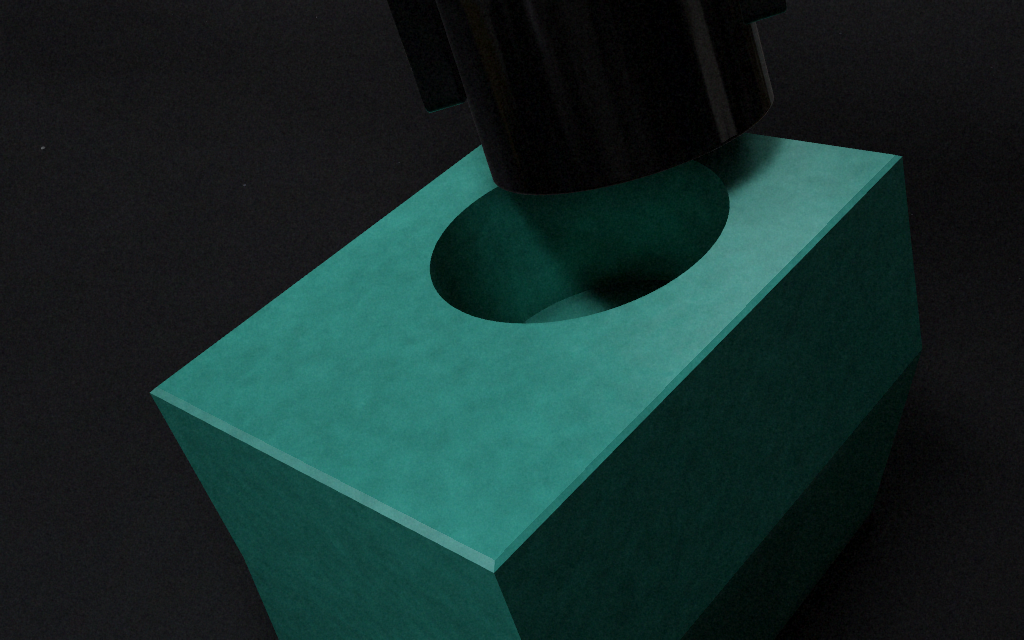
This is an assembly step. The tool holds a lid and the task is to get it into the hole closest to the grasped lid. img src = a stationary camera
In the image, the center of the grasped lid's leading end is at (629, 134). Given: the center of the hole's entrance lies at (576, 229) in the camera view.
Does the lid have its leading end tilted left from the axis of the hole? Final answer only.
No

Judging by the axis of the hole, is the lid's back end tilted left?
Yes

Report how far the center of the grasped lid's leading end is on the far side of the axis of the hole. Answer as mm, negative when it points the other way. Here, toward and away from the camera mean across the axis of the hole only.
18

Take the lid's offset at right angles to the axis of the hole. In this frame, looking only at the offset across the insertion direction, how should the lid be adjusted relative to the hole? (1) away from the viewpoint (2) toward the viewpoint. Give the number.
2

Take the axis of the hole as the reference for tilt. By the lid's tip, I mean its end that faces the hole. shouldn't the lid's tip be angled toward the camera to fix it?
no

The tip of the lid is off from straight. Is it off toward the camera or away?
toward

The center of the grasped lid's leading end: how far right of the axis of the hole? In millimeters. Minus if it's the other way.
14

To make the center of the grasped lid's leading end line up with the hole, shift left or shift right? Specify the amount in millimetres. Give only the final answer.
Left, 14 mm

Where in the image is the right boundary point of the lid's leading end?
(771, 90)

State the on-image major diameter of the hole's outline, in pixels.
309 px

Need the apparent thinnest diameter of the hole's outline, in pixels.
156 px

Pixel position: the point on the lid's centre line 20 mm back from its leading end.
(600, 28)

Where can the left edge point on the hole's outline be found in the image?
(429, 268)

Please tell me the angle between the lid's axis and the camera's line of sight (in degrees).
74°

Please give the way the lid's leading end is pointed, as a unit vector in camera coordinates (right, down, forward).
[0.30, 0.87, 0.39]

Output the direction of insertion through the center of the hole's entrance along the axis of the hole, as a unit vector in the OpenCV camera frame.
[0.27, 0.79, 0.55]

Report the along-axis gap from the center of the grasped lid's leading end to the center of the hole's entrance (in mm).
6 mm

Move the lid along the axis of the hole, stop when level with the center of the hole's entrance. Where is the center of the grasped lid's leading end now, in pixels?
(636, 162)

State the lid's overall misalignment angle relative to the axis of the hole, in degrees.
11°
